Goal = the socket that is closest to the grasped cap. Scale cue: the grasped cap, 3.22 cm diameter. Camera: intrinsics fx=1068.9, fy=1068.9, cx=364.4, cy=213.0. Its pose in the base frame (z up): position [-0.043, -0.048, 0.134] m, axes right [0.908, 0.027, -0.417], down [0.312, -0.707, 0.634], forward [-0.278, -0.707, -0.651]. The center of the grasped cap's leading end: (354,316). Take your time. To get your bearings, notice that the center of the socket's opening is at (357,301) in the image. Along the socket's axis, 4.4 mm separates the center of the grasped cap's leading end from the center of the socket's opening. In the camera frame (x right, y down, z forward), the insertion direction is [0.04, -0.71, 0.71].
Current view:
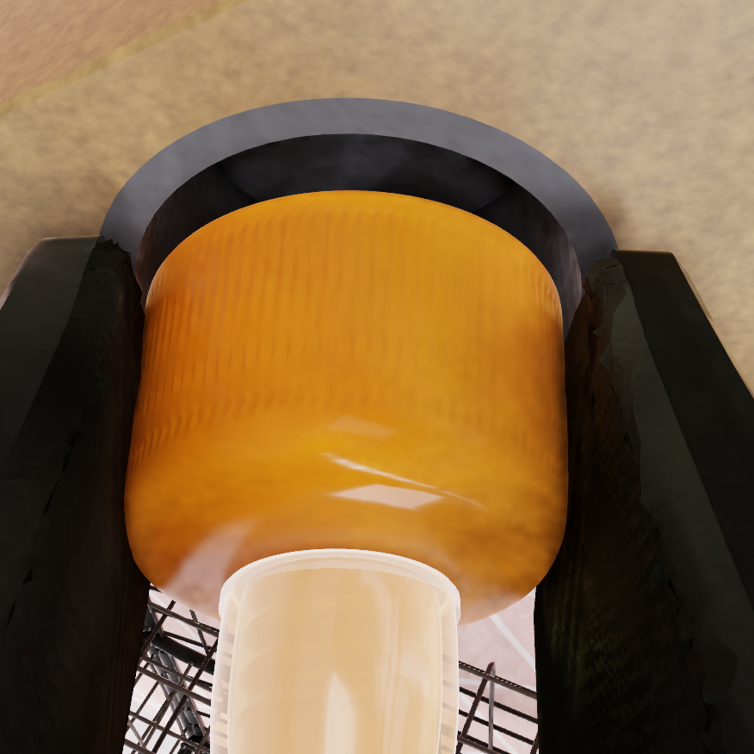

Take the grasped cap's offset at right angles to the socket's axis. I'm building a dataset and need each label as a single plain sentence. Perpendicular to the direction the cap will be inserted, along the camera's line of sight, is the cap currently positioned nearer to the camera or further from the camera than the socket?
It is positioned nearer to the camera.

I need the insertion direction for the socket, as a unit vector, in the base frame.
[-0.38, 0.00, -0.93]

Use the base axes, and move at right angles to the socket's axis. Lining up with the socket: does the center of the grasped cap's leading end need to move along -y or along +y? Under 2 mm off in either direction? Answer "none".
-y

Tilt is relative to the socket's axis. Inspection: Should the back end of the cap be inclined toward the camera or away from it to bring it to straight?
The back end should be inclined 4° toward the camera.

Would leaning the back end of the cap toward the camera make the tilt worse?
No

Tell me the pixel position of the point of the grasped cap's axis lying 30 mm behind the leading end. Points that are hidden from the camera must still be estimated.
(330,720)

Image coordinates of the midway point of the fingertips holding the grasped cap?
(353,347)

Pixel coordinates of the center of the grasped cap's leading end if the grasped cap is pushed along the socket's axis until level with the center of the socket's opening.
(357,275)
